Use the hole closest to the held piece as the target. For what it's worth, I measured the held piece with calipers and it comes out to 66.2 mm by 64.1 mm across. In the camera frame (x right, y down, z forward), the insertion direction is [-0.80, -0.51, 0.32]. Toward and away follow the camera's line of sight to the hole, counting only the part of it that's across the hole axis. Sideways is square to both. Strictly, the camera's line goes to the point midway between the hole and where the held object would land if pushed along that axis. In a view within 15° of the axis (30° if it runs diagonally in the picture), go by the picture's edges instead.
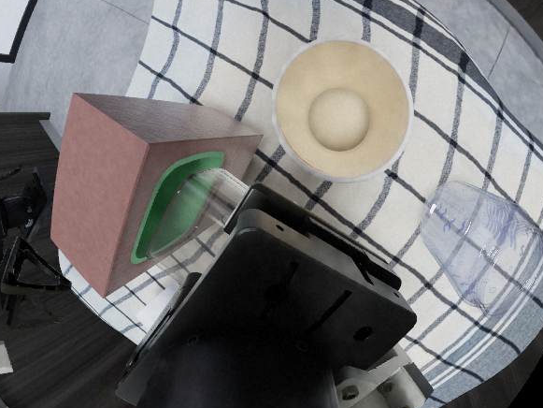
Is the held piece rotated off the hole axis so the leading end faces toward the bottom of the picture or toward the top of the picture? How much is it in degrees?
up, 1.0 degrees
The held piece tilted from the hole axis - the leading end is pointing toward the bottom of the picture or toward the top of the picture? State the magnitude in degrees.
up, 1.0 degrees
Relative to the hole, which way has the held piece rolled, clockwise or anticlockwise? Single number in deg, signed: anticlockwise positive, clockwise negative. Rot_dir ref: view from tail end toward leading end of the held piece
-6.5
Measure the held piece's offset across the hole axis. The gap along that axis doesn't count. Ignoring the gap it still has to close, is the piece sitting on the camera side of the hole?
No
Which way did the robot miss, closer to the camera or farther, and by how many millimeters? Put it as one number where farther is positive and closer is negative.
+7.3 mm
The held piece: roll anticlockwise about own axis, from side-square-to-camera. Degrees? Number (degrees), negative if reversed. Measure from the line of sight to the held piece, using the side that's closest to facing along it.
26.5
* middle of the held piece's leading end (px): [188, 212]
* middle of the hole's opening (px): [181, 206]
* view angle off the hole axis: 69.7 degrees
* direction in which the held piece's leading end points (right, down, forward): [-0.79, -0.53, 0.32]
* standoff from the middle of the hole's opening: 3.2 mm
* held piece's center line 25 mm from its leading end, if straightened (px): [219, 234]
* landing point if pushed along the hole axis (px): [184, 209]
